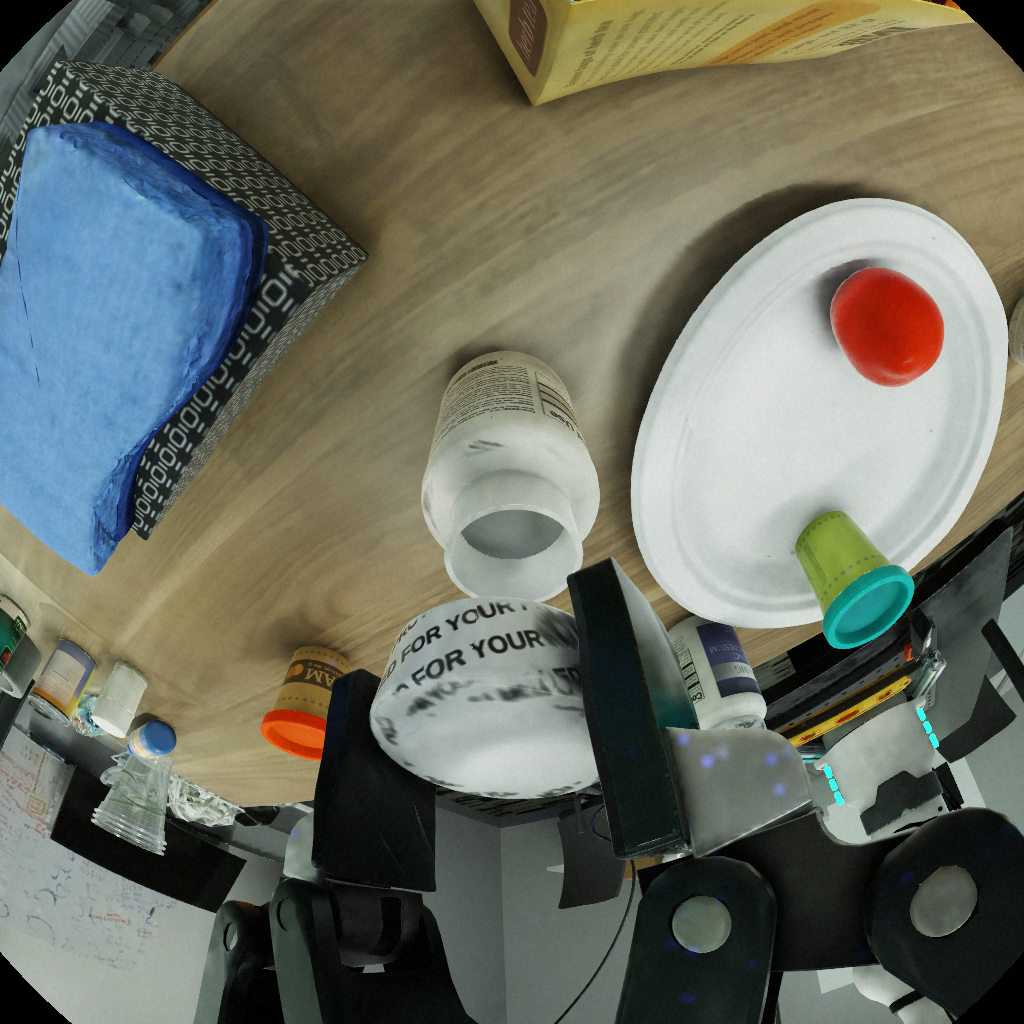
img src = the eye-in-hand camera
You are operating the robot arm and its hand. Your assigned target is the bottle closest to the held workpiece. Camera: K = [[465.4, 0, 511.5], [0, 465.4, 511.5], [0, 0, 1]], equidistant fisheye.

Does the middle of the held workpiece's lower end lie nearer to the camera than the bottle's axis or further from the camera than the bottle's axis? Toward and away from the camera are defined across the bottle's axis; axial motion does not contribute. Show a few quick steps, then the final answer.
Leading end at [505, 670], bottle at [514, 561]
Gap along the axis ≈ 29.9 mm
Pushed straight on, it lands at [502, 554]
Its miss has a component of 6.6 px nearer to the camera
Scale that way ≈ 3.37 px/mm
Offset = 6.6 / 3.37 = 2.0 mm
=> Nearer
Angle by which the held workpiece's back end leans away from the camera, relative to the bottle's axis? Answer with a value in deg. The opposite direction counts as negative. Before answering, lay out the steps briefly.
Leading end at [505, 670]
10 mm back along its center line: [501, 718]
If it were straight, that would be at [507, 721]
The difference has a component of 2.7 px nearer to the camera
At about 2.83 px/mm, that's 2.7 / 2.83 = 1.0 mm
Its back end leans asin(1.0 / 10) = 6° that way, so its leading end points further from the camera
=> -6
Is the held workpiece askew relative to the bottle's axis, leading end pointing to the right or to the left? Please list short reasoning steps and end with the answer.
Leading end at [505, 670]
10 mm back along its center line: [501, 718]
If it were straight, that would be at [507, 721]
The difference has a component of 5.6 px to the left
At about 6.33 px/mm, that's 5.6 / 6.33 = 0.9 mm
Its back end leans asin(0.9 / 10) = 5° that way, so its leading end points to the right
=> Right
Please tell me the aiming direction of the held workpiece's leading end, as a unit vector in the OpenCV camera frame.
[0.06, -0.52, 0.85]
